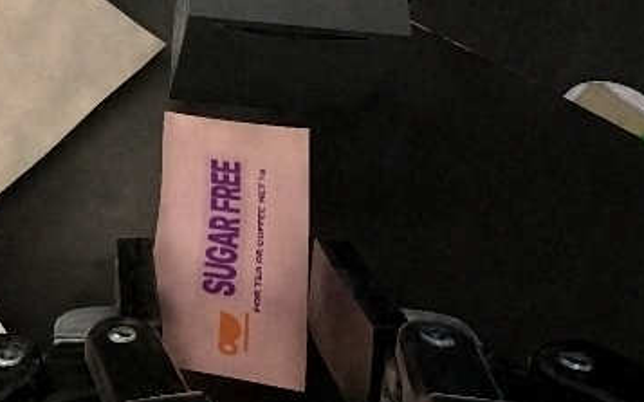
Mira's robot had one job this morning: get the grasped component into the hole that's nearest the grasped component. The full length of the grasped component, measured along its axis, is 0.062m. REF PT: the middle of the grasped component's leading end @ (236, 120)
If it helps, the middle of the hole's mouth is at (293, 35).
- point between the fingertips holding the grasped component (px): (225, 278)
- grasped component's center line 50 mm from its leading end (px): (226, 324)

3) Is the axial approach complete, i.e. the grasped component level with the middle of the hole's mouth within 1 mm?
no
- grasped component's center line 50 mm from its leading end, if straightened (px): (233, 323)
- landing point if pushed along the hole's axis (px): (237, 39)

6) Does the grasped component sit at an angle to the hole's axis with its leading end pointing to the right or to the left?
right

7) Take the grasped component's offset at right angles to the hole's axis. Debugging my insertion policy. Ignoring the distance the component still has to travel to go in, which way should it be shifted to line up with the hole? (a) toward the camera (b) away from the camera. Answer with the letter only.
a

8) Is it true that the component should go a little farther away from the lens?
No
